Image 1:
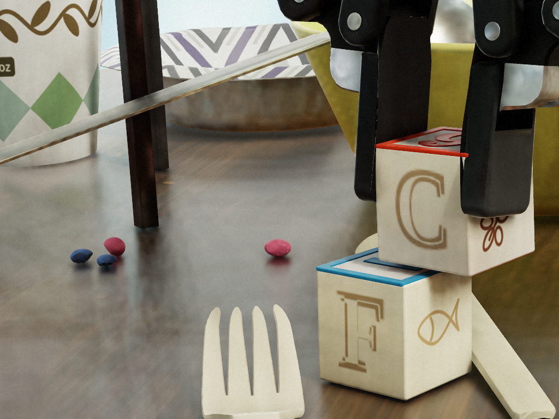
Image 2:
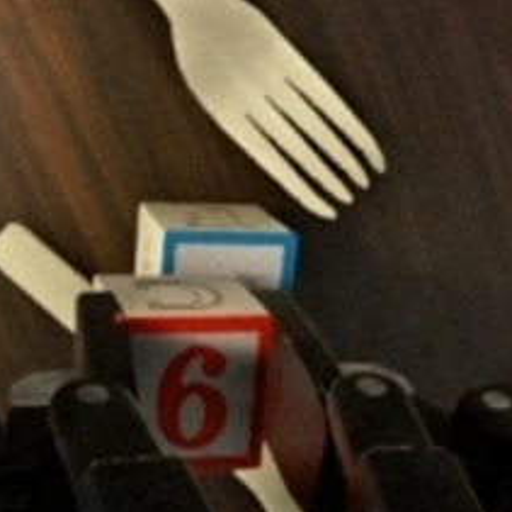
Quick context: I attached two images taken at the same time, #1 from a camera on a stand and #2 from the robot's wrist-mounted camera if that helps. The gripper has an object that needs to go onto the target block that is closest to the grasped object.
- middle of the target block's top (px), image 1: (393, 263)
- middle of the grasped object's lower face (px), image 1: (456, 256)
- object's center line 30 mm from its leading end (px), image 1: (456, 141)
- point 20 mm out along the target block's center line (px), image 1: (391, 187)
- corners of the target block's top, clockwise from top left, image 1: (314, 266), (381, 243), (472, 259), (405, 284)
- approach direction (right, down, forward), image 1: [0.03, 0.97, 0.23]
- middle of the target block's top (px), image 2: (225, 298)
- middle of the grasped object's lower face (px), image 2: (161, 343)
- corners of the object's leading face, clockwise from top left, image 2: (94, 273), (232, 273), (223, 408), (90, 410)
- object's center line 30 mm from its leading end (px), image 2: (187, 397)
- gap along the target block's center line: 1.7 mm
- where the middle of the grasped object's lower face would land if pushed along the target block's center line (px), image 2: (159, 340)
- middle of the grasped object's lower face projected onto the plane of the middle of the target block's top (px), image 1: (457, 262)
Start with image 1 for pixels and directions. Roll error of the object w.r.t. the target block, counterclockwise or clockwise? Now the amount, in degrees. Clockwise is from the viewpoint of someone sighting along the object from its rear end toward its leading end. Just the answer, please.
counterclockwise, 1°
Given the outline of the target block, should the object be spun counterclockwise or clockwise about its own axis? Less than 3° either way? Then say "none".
none
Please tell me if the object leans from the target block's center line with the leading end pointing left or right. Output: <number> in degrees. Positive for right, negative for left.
0
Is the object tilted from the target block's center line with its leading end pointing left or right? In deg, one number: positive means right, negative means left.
0
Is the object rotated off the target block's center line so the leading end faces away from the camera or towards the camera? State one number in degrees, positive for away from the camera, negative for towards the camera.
0
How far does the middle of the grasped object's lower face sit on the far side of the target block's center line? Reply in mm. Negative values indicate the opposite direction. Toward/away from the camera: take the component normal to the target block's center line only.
-0.7
